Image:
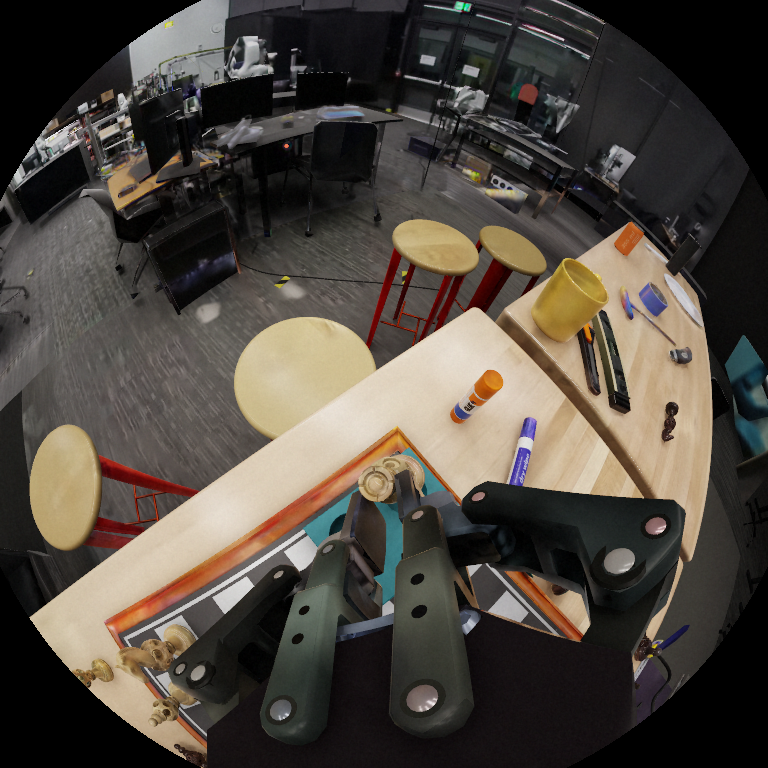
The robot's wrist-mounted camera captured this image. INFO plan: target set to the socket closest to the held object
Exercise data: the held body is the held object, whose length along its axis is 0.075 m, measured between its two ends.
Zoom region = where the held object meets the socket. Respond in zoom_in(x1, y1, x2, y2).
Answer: zoom_in(330, 340, 510, 520)
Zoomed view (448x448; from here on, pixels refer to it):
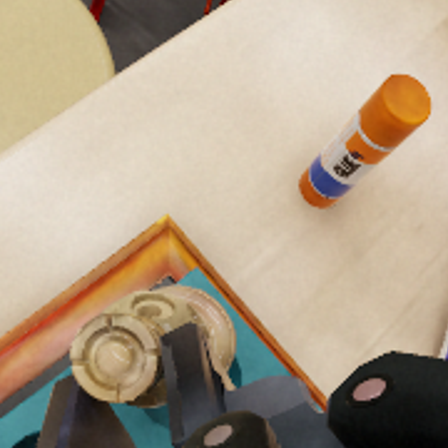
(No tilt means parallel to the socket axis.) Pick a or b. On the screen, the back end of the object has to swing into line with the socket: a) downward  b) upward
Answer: b
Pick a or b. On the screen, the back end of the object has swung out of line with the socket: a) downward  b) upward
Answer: a
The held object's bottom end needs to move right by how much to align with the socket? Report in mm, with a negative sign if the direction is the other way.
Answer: +7
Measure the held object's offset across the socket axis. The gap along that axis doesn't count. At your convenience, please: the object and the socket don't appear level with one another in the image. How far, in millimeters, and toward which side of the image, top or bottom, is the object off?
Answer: Toward the top, 7 mm
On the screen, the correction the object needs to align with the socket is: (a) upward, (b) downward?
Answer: (b) downward
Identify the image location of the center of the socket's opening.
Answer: (188, 378)
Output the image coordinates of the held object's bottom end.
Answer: (179, 341)
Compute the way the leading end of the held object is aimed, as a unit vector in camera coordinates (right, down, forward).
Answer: [0.21, 0.28, 0.94]
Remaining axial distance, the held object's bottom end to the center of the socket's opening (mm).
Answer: Hard to tell at this size: probably 2 to 25 mm. A closer look would settle it.
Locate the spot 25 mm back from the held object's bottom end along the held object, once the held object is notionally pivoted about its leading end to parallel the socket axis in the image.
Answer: (203, 322)
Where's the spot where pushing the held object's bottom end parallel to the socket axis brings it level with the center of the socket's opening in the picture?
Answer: (163, 354)
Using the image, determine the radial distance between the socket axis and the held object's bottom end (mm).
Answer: 10
